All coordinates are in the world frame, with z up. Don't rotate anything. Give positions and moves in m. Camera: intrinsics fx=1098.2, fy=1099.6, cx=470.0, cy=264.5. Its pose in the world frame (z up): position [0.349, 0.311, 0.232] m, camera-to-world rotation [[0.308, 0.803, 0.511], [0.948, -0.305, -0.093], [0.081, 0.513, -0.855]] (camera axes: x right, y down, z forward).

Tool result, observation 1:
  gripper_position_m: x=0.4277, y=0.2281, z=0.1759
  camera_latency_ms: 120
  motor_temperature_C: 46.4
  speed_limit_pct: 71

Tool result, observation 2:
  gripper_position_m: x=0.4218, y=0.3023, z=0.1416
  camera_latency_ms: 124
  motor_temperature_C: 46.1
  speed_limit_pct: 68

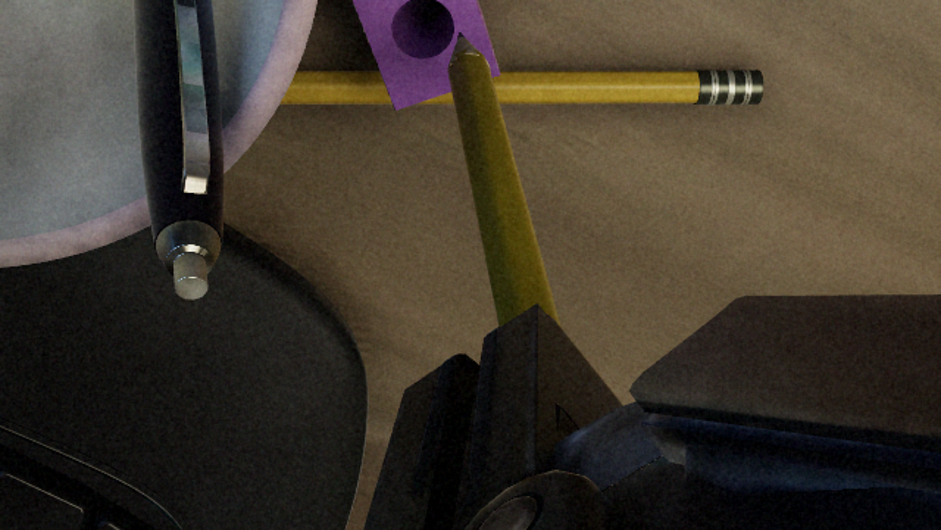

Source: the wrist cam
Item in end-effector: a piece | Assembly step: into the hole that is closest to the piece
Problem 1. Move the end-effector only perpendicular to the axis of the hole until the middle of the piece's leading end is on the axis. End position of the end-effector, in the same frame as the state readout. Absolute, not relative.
x=0.4205, y=0.2957, z=0.1416

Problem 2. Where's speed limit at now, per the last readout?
68%
